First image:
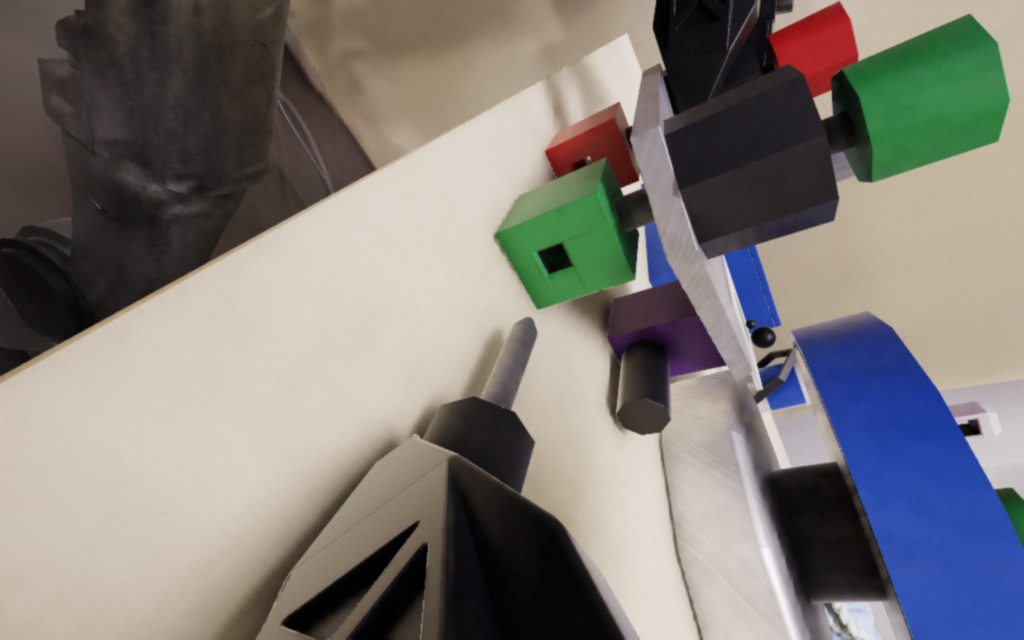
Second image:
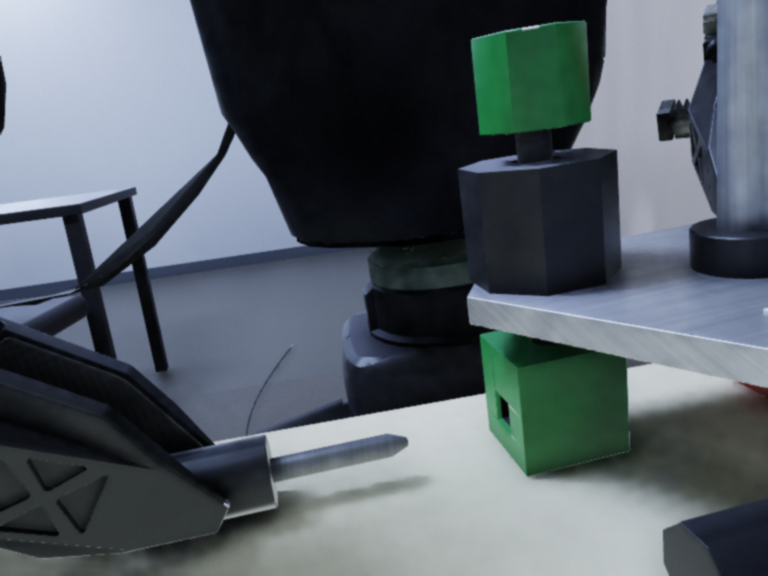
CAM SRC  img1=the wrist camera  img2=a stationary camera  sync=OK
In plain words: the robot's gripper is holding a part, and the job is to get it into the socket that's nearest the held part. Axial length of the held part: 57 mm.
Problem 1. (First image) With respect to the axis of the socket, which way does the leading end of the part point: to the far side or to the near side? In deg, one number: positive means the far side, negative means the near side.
0.6

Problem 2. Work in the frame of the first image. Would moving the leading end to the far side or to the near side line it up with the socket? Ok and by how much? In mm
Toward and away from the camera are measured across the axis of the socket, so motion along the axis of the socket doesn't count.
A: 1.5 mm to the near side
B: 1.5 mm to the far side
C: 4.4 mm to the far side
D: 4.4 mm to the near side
A
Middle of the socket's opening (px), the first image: (554, 260)
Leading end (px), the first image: (528, 320)
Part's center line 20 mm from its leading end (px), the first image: (501, 390)
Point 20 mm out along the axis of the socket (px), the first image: (535, 308)
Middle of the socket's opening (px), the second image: (504, 412)
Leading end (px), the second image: (407, 441)
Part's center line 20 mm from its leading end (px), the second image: (316, 461)
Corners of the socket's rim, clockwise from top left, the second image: (497, 393), (507, 404), (510, 431), (500, 419)
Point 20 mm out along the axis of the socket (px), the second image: (417, 431)
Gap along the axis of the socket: 22.4 mm
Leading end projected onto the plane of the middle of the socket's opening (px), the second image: (506, 419)
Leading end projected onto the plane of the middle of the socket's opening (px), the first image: (550, 265)
